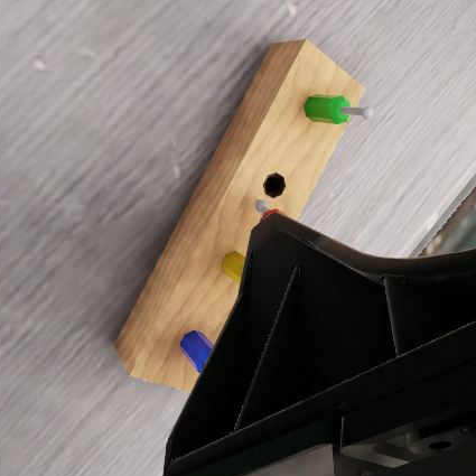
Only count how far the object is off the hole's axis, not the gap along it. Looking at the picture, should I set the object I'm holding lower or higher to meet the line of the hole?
higher
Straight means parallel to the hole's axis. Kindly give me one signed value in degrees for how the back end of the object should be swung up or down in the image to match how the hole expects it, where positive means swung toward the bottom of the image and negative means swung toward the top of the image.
-14°
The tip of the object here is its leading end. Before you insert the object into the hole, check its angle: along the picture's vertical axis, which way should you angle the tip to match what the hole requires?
Down
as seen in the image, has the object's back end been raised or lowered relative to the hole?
it's been lowered.
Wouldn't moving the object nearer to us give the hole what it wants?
No
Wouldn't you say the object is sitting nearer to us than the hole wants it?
Yes
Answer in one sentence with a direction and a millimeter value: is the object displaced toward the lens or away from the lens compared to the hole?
It is displaced 5.5 mm toward the lens.
